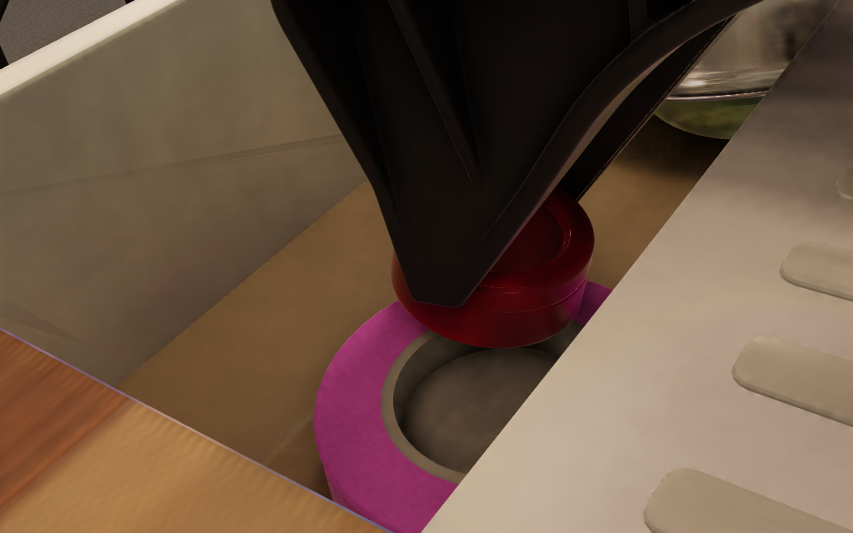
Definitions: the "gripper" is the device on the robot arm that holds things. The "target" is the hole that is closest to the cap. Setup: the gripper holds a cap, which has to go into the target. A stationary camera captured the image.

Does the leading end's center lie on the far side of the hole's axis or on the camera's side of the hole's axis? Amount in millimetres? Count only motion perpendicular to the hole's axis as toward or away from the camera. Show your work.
Leading end at (486,278), hole at (502,388)
Gap along the axis ≈ 5.4 mm
Pushed straight in, it lands at (488,295)
Its miss has a component of 93.9 px away from the camera
Scale that way ≈ 3.07 px/mm
Offset = 93.9 / 3.07 = 30.6 mm
Answer: 30.6 mm to the far side

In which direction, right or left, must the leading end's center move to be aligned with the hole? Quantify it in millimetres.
0.7 mm right

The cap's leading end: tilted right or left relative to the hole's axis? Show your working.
Leading end at (486,278)
10 mm back along its center line: (492,245)
If it were straight, that would be at (482,243)
The difference has a component of 9.6 px right
At about 4.46 px/mm, that's 9.6 / 4.46 = 2.2 mm
Its upper end leans asin(2.2 / 10) = 13° that way, so its leading end points left
Answer: Left

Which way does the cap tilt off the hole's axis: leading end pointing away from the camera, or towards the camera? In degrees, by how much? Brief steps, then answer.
Leading end at (486,278)
10 mm back along its center line: (492,245)
If it were straight, that would be at (482,243)
The difference has a component of 2.1 px towards the camera
At about 2.68 px/mm, that's 2.1 / 2.68 = 0.8 mm
Its upper end leans asin(0.8 / 10) = 5° that way, so its leading end points away from the camera
Answer: 5° away

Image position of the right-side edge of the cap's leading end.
(581,282)

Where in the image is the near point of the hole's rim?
(512,476)

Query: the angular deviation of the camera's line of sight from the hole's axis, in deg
44

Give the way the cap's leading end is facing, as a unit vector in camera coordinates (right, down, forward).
[-0.09, 0.73, 0.67]

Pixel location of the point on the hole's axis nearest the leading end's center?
(500,370)
